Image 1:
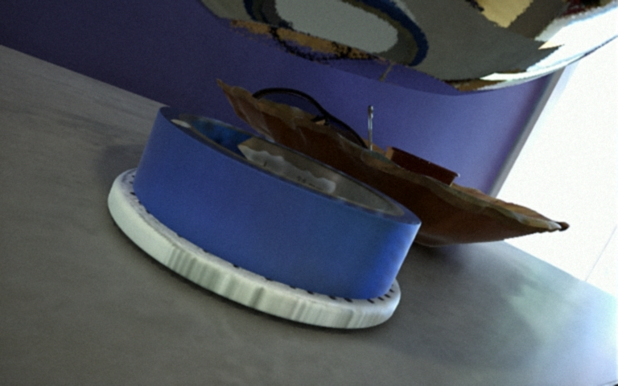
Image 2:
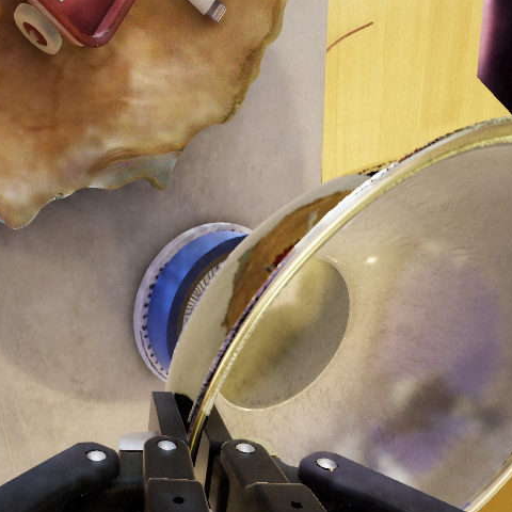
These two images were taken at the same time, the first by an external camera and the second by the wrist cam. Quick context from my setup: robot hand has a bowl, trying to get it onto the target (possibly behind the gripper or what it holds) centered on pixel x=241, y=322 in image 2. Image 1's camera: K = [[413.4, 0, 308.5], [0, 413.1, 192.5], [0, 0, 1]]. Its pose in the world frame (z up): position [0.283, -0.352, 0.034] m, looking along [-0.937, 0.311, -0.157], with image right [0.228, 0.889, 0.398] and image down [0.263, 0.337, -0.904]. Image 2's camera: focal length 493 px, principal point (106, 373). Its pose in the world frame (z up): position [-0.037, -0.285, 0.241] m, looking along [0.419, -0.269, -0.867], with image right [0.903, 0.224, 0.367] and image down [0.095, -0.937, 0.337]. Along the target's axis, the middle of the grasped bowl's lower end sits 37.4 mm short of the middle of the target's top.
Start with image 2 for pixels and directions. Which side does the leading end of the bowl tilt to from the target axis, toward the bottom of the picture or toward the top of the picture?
up

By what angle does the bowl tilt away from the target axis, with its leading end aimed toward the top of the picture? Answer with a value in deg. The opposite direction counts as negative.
+7

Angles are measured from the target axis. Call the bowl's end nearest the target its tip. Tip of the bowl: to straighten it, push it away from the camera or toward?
Away

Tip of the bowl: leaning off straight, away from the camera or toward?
Toward

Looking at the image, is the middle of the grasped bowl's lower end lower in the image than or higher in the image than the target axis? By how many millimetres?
higher, 0.6 mm

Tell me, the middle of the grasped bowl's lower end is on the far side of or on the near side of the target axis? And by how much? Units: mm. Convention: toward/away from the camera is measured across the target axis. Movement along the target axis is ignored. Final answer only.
near side, 4.6 mm

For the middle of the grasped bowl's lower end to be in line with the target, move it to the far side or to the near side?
far side
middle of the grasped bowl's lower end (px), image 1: (339, 60)
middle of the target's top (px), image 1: (295, 161)
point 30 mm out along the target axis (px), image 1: (330, 79)
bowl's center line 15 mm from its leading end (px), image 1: (352, 16)
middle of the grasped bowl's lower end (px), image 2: (281, 337)
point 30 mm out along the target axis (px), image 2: (277, 337)
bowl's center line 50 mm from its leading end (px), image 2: (360, 387)
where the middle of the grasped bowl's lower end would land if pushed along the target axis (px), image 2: (235, 318)
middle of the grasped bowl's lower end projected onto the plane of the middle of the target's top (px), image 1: (296, 160)

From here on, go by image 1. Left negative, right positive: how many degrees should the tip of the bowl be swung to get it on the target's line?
-7°

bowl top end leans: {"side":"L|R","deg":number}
{"side":"L","deg":7}
